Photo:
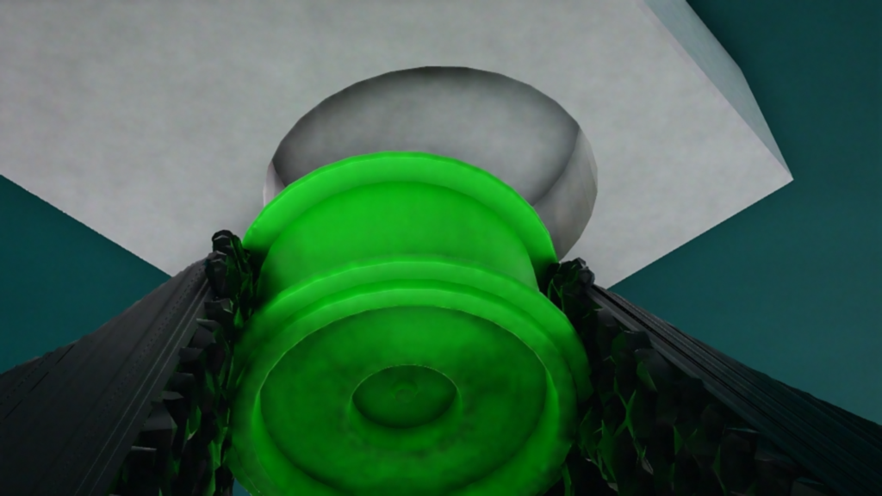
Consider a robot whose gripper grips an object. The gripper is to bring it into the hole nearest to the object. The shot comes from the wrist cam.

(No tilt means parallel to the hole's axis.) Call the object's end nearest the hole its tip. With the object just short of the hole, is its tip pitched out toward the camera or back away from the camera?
Back away from the camera
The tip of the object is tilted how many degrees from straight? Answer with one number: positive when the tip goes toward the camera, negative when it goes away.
-12°
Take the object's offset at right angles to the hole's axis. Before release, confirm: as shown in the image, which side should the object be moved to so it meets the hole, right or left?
Right
